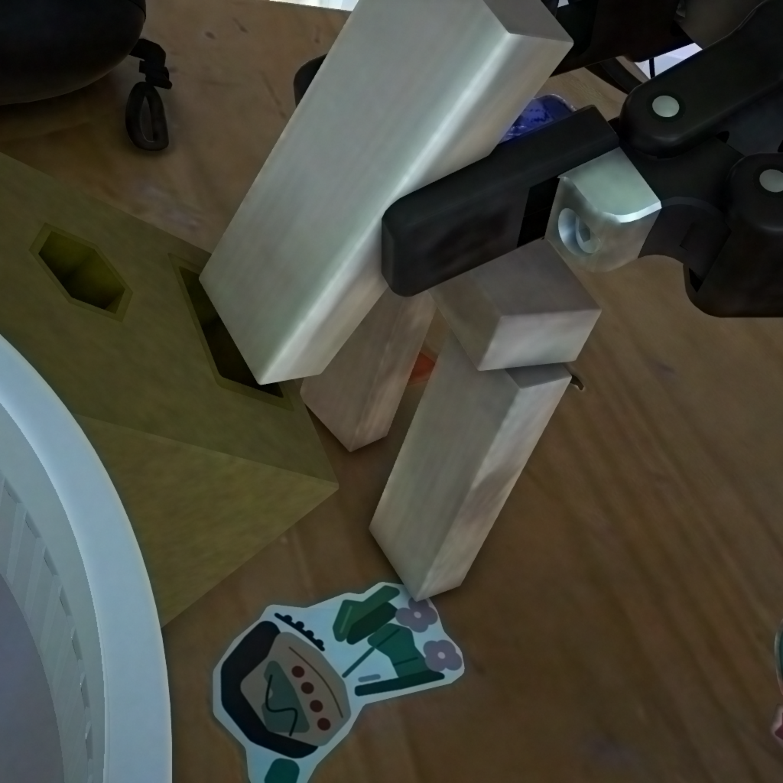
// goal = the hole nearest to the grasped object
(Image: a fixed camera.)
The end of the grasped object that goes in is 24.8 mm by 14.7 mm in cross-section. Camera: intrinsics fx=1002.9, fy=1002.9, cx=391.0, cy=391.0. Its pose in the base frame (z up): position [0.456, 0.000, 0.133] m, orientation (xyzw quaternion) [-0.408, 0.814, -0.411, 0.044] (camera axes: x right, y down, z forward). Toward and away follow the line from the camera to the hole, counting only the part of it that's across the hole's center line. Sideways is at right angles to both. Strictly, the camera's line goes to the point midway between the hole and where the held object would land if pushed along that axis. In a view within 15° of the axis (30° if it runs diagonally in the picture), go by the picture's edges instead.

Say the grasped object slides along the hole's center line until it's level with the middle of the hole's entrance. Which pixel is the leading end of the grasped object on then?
(239, 345)
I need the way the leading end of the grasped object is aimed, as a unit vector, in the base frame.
[0.23, 0.13, -0.96]
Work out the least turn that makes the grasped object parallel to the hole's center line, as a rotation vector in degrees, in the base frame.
[21, -3, 4]
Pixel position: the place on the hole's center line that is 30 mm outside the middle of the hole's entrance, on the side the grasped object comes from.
(346, 226)
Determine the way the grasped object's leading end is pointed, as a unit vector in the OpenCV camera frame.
[-0.50, 0.58, 0.64]
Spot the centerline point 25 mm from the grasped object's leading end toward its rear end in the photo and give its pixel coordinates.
(321, 233)
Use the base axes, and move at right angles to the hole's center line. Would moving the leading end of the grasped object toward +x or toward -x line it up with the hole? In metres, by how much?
0.0030 m +x
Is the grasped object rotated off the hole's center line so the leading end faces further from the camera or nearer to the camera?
further
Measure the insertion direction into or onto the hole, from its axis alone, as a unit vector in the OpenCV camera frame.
[-0.73, 0.59, 0.35]
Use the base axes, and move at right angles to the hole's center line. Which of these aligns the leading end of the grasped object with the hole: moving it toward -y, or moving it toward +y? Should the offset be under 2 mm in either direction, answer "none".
none
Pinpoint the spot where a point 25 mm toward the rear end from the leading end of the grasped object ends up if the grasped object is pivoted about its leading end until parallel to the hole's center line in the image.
(357, 239)
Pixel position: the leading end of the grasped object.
(259, 327)
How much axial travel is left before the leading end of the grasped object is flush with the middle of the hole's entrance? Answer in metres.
0.0054 m
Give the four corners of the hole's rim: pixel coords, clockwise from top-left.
(177, 264), (240, 293), (284, 399), (220, 376)
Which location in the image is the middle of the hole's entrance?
(230, 331)
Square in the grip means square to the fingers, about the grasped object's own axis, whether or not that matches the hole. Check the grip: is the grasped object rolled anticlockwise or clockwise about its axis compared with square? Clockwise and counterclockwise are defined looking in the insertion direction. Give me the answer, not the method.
anticlockwise
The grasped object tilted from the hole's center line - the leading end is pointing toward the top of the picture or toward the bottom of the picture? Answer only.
down
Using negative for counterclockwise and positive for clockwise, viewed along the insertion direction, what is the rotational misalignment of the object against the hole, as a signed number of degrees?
-12°
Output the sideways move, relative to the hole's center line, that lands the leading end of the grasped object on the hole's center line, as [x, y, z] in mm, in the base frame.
[3.0, -0.1, 0.8]
